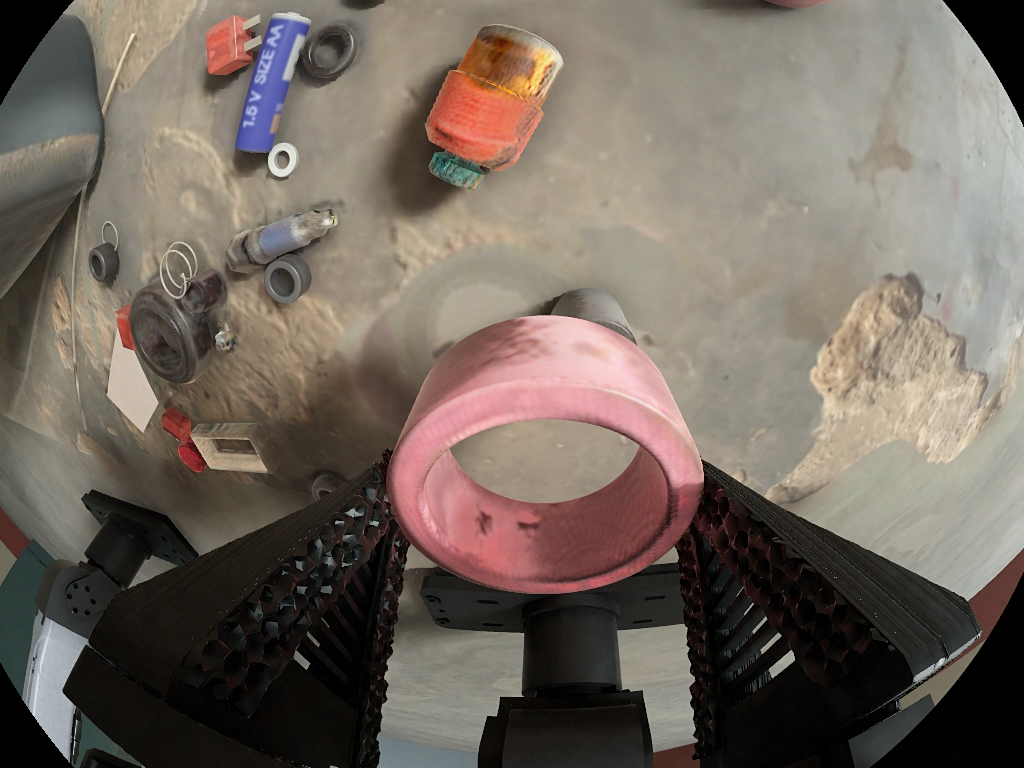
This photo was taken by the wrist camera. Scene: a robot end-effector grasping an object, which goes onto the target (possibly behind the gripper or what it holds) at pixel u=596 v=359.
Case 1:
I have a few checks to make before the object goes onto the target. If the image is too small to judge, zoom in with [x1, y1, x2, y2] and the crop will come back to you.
[370, 250, 730, 610]
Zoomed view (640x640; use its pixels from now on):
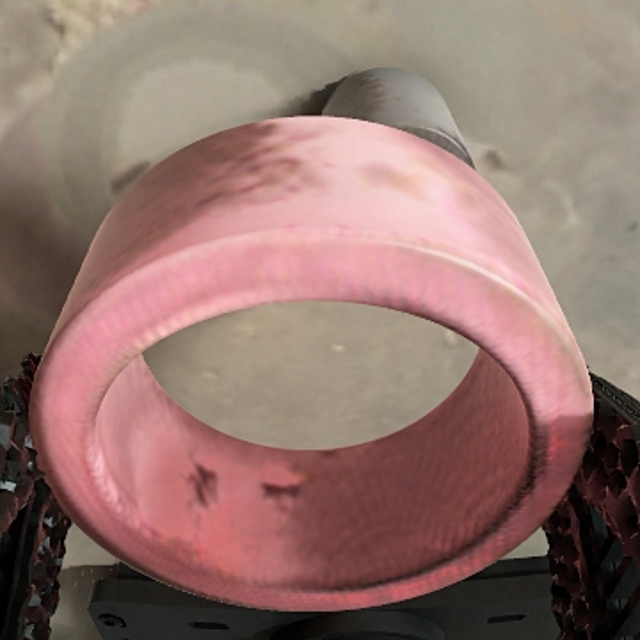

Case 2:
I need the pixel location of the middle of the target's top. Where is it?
(402, 195)

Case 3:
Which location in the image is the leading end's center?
(310, 330)

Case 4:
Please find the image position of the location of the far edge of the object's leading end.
(335, 475)

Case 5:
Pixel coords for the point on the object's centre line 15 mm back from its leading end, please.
(310, 399)

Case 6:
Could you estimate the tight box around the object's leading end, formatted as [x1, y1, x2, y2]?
[82, 112, 535, 476]

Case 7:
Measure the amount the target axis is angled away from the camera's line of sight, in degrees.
31

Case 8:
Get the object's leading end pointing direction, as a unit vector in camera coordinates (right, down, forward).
[0.06, -0.53, 0.85]

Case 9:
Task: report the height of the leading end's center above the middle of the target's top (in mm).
26.1

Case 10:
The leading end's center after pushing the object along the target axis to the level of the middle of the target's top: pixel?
(308, 236)

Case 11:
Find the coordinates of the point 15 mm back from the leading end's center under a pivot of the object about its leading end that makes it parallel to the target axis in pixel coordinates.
(310, 401)

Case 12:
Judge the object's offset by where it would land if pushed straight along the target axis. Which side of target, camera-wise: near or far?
Far.

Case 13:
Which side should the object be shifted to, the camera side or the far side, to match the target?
The camera side, 6.2 mm.

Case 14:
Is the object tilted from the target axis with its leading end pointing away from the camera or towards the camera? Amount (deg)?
1° away

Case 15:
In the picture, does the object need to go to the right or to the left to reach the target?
It needs to go to the right.

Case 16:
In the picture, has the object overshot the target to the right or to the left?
It has overshot to the left.
